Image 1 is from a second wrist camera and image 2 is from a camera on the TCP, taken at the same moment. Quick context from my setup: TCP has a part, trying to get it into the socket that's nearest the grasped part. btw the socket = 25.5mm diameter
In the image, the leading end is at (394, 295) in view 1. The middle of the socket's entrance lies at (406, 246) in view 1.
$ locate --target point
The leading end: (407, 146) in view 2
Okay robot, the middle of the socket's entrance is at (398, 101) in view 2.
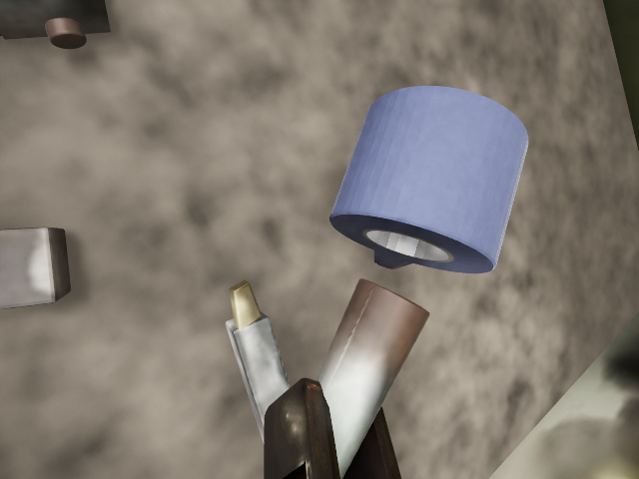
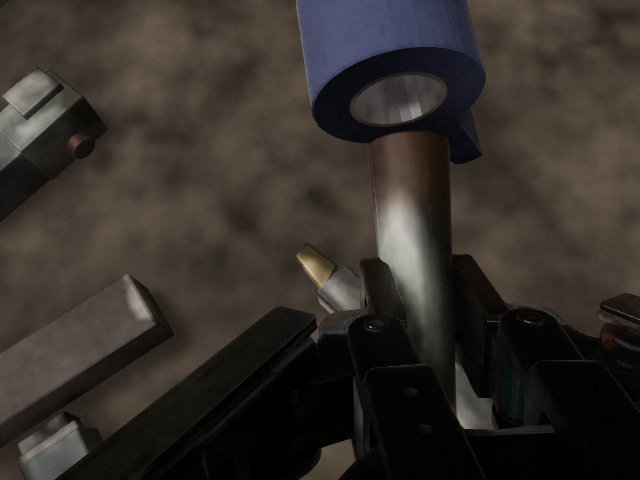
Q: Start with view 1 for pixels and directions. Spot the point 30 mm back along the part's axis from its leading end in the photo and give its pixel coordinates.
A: (348, 388)
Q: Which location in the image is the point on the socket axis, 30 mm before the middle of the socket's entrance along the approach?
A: (376, 341)
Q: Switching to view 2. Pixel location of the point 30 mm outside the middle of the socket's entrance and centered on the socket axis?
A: (417, 195)
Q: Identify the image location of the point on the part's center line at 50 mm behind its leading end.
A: (419, 326)
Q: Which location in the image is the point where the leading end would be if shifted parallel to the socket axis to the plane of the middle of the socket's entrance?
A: (397, 98)
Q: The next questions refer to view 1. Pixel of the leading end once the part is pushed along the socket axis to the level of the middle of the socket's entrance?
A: (409, 246)
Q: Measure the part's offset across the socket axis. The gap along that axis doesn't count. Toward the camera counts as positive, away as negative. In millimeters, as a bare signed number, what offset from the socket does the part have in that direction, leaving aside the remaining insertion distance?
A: 1.3
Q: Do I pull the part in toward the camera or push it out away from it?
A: Push it out away from the camera, 1.3 mm.
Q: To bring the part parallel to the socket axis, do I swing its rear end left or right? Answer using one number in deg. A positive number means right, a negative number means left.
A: +8.6
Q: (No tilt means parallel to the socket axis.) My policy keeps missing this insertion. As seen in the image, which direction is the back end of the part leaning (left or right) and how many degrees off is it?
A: Left, 8.6 degrees
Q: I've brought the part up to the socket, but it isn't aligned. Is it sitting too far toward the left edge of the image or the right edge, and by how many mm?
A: The right edge, 0.9 mm
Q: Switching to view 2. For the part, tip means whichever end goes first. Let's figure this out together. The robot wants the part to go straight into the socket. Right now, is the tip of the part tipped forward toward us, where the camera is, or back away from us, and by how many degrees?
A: Forward toward us, 4.9 degrees.
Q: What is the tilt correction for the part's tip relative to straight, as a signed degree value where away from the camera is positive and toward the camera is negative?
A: +4.9°
